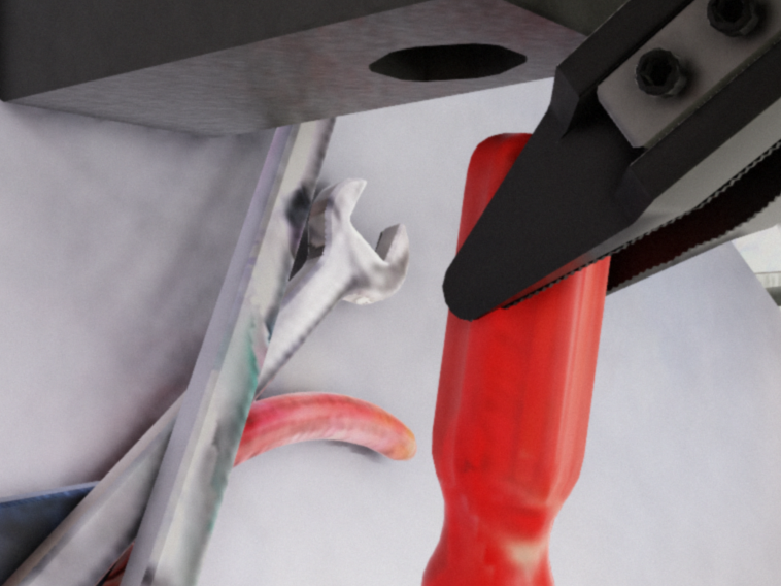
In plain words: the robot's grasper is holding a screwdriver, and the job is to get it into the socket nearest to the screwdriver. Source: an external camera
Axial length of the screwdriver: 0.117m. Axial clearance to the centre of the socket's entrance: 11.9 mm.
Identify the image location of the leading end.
[549, 137]
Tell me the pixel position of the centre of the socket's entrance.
[447, 63]
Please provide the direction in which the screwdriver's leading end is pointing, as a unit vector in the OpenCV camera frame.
[0.14, -0.99, 0.00]
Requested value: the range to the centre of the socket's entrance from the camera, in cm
17.0 cm
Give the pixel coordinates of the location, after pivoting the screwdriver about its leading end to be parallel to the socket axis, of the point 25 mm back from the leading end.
[559, 320]
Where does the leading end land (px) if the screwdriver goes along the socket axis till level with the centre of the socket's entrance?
[544, 52]
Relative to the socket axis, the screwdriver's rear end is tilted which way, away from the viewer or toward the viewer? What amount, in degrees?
6° away
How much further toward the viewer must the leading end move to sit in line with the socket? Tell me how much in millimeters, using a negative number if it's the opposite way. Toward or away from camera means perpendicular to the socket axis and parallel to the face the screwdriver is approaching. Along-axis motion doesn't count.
-3.1
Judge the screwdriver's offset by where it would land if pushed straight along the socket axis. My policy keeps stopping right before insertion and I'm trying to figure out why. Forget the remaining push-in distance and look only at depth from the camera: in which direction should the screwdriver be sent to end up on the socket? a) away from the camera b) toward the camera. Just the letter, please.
a
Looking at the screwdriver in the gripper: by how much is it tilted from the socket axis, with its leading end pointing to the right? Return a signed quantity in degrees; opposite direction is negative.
11
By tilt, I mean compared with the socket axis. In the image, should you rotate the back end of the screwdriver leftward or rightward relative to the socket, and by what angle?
Rightward, 11°
